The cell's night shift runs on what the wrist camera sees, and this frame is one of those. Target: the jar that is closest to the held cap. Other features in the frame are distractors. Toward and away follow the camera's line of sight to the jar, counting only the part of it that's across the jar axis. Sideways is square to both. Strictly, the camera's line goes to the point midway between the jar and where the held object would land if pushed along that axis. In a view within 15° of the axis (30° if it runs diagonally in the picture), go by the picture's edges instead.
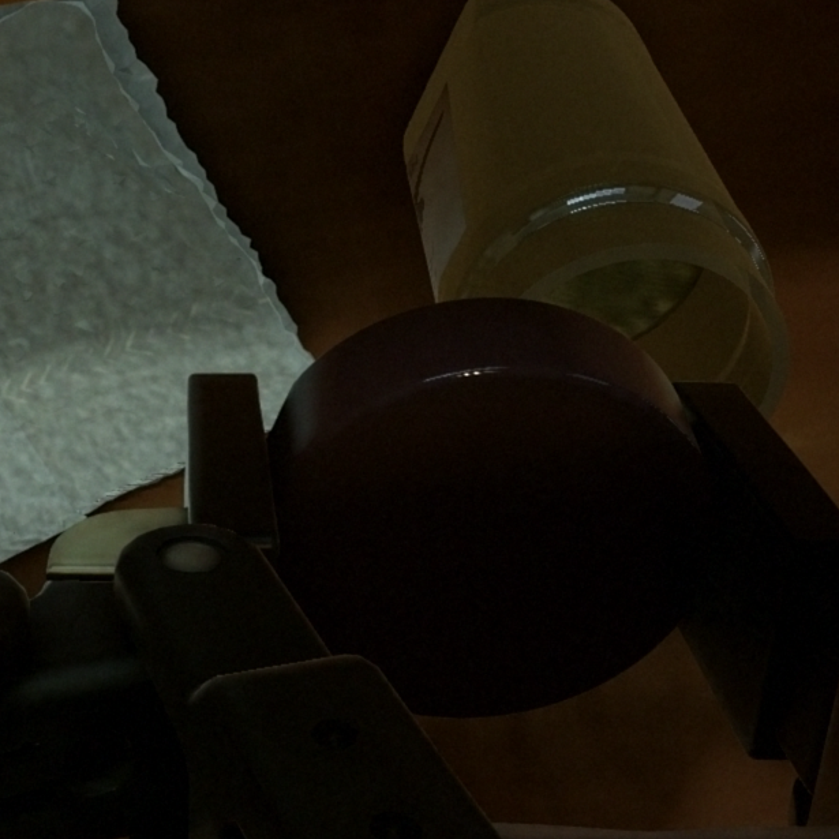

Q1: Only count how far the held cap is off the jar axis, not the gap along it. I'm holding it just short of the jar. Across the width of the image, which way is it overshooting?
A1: To the left.

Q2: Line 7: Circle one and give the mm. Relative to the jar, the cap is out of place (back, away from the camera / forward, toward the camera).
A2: Forward, toward the camera, 18.9 mm

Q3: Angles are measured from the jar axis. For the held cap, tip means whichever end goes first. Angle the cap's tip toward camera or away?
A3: away

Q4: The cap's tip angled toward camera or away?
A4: toward

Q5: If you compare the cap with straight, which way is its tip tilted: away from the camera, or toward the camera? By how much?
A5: Toward the camera, 2 degrees
